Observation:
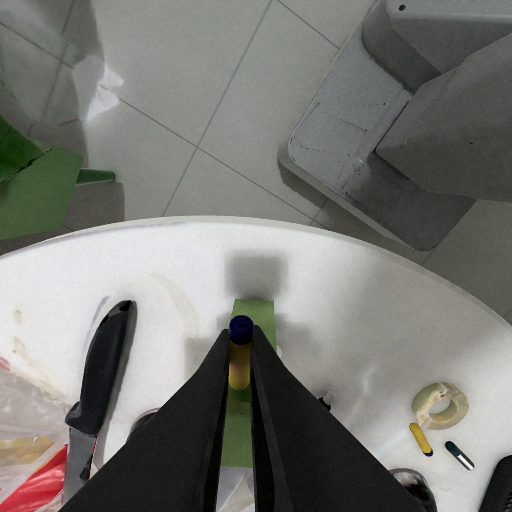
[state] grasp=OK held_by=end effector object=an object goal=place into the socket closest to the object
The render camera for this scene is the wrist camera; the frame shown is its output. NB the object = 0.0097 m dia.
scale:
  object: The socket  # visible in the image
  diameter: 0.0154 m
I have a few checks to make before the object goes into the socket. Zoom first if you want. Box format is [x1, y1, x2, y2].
[170, 300, 310, 440]
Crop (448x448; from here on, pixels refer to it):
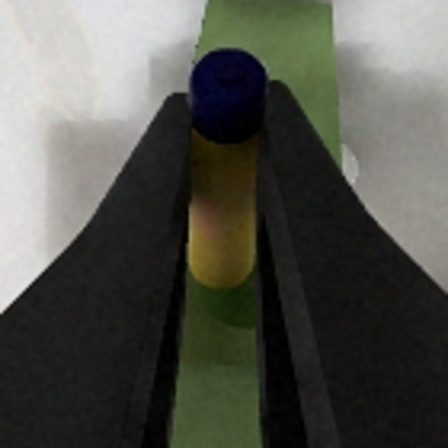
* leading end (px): (221, 258)
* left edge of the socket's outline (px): (196, 285)
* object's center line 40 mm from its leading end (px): (229, 79)
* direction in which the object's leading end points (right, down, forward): [-0.06, 0.81, 0.58]
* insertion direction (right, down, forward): [-0.03, 0.95, 0.30]
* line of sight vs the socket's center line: 46 degrees
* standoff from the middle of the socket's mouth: 4.1 mm
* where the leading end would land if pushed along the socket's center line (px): (220, 281)
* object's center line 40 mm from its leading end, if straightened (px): (225, 15)
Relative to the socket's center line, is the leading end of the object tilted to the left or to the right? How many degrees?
left, 1 degree
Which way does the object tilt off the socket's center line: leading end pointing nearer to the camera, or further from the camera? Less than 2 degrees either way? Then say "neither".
further
